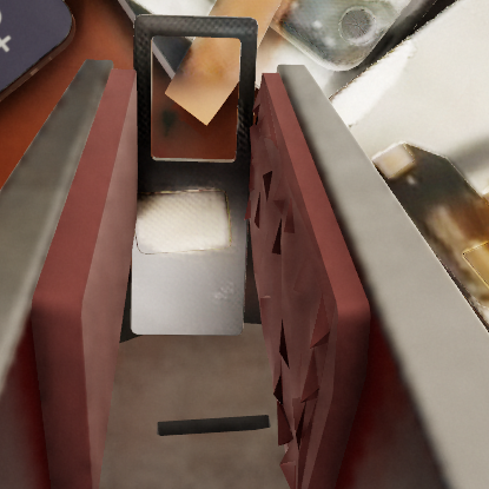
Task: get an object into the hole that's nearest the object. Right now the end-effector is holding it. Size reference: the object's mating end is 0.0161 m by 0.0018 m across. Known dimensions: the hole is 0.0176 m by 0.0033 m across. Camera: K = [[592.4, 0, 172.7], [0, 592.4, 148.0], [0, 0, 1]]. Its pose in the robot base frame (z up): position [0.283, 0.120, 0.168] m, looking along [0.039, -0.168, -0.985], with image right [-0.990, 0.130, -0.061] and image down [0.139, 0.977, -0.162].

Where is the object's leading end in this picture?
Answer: [186, 334]
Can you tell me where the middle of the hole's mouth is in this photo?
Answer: [213, 425]
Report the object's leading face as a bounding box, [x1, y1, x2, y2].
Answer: [130, 329, 242, 339]
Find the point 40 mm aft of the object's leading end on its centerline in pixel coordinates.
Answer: [192, 52]
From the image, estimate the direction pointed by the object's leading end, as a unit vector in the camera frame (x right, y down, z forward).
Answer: [-0.01, 0.98, 0.22]
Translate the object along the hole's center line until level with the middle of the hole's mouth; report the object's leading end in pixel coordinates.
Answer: [197, 442]
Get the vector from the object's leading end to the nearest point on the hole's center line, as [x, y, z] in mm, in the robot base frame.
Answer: [-2.6, -1.2, -3.3]
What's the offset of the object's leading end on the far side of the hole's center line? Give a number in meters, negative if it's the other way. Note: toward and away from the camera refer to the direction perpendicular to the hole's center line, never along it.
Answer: -0.0034
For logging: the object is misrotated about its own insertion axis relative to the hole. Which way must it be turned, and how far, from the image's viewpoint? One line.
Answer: counterclockwise 2 degrees
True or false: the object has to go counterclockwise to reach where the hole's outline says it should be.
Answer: True.
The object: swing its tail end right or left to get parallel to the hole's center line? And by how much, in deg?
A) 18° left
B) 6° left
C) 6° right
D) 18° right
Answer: B
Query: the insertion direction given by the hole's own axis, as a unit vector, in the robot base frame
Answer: [0.05, 0.93, -0.37]
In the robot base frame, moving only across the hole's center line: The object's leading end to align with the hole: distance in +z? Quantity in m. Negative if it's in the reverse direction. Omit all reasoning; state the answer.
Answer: -0.0033
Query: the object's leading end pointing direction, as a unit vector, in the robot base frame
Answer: [0.16, 0.92, -0.37]
